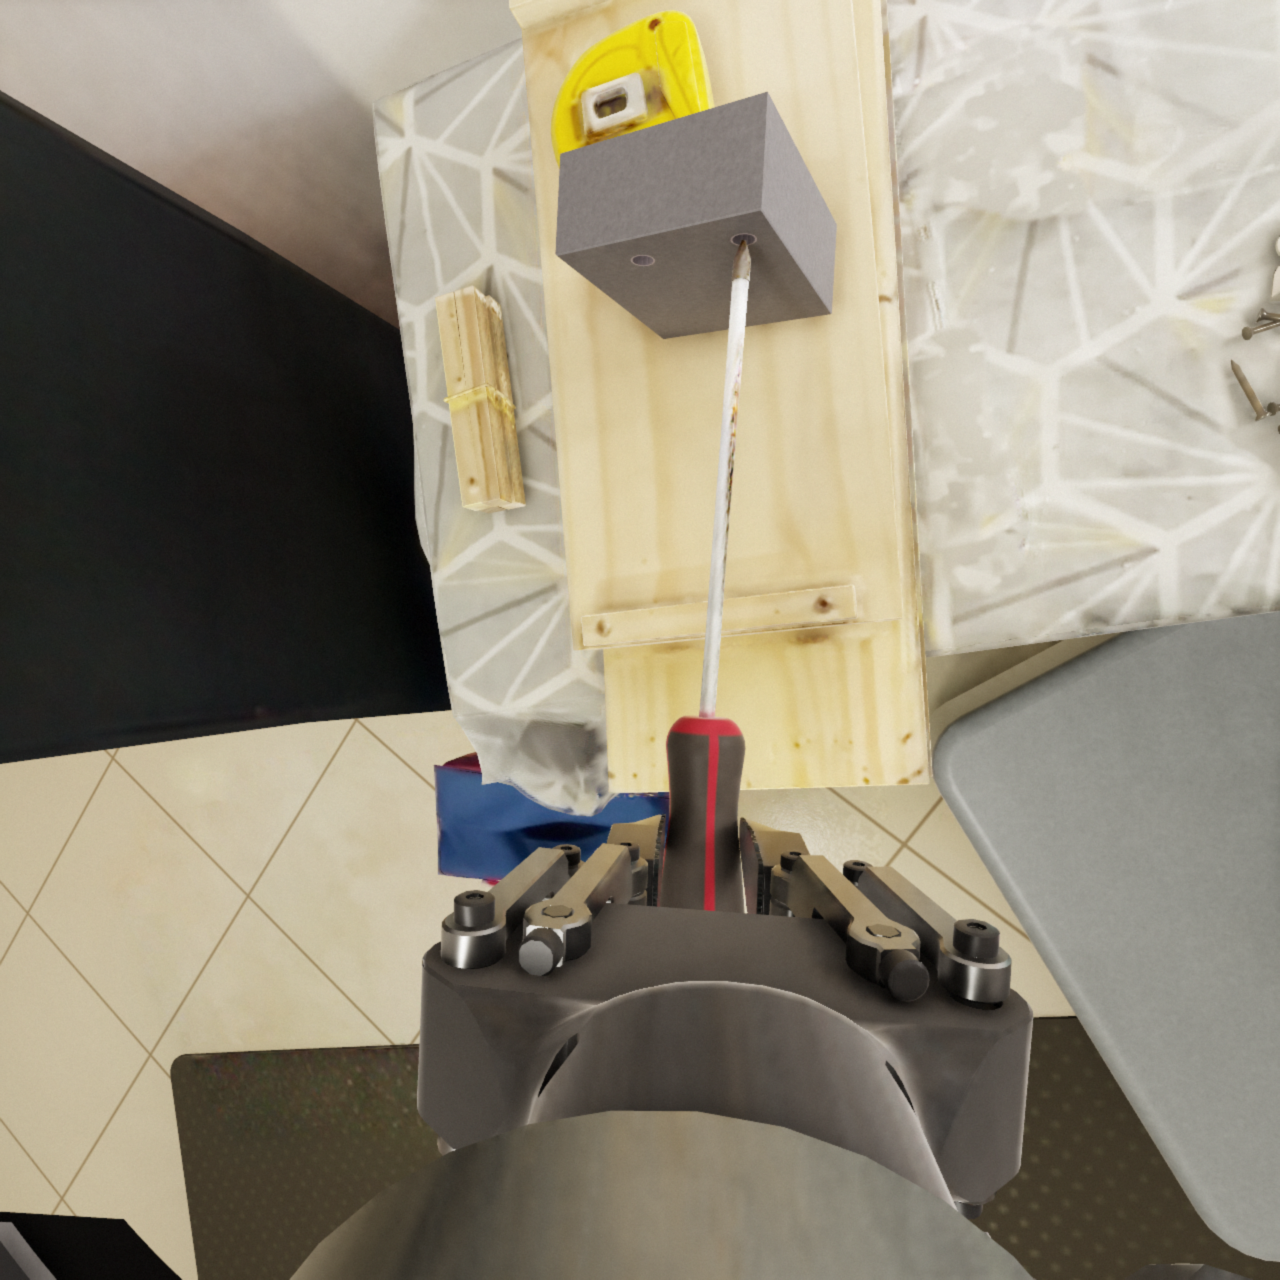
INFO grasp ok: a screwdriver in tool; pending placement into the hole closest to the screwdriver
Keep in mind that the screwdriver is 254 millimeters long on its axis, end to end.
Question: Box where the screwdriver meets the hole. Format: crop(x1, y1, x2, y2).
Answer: crop(660, 190, 800, 330)
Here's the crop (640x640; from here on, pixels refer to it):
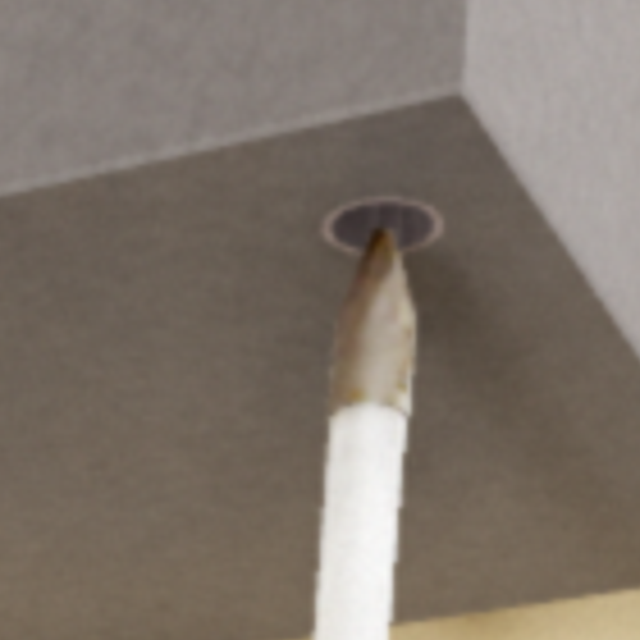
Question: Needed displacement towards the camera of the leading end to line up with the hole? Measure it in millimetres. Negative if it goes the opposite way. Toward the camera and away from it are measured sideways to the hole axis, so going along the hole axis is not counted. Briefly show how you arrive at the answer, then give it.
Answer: Leading end at (381, 233), hole at (382, 226)
Gap along the axis ≈ 0.7 mm
Pushed straight in, it lands at (382, 223)
Its miss has a component of 3.1 px nearer to the camera
Scale that way ≈ 7.63 px/mm
Offset = 3.1 / 7.63 = 0.4 mm
Answer: -0.4
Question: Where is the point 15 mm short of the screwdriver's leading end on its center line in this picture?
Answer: (370, 456)
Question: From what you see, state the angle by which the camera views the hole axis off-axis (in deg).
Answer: 63
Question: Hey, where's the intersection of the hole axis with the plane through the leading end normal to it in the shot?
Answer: (381, 236)
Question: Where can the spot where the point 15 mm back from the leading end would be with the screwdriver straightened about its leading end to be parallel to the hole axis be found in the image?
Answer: (369, 461)
